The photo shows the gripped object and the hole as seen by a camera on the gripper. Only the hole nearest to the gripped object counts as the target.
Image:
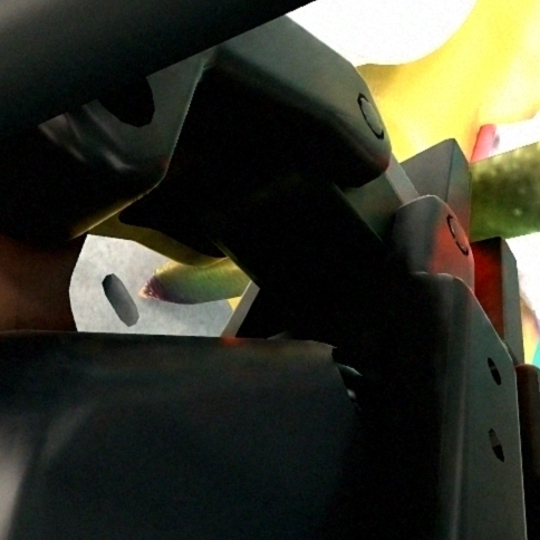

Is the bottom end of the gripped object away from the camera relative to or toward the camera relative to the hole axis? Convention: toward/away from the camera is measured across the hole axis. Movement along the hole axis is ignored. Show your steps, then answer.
Leading end at [138, 295], hole at [121, 300]
Gap along the axis ≈ 4.5 mm
Pushed straight in, it lands at [129, 294]
Its miss has a component of 8.5 px away from the camera
Scale that way ≈ 2.76 px/mm
Offset = 8.5 / 2.76 = 3.1 mm
So: away

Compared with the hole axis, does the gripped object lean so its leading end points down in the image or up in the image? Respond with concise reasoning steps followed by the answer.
Leading end at [138, 295]
50 mm back along its center line: [246, 266]
If it were straight, that would be at [257, 297]
The difference has a component of 30.3 px up in the image
At about 4.12 px/mm, that's 30.3 / 4.12 = 7.4 mm
Its rear end leans asin(7.4 / 50) = 9° that way, so its leading end points down in the image
So: down

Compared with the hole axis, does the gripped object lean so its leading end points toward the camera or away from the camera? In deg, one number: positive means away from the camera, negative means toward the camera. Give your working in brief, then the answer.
Leading end at [138, 295]
50 mm back along its center line: [246, 266]
If it were straight, that would be at [257, 297]
The difference has a component of 9.5 px toward the camera
At about 2.96 px/mm, that's 9.5 / 2.96 = 3.2 mm
Its rear end leans asin(3.2 / 50) = 4° that way, so its leading end points away from the camera
So: 4

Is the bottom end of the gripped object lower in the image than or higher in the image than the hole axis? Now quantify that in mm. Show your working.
Leading end at [138, 295], hole at [121, 300]
Gap along the axis ≈ 4.5 mm
Pushed straight in, it lands at [129, 294]
Its miss has a component of 5.8 px up in the image
Scale that way ≈ 3.33 px/mm
Offset = 5.8 / 3.33 = 1.7 mm
So: 1.7 mm higher

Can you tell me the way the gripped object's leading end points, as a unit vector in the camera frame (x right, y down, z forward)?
[-0.58, 0.14, 0.80]
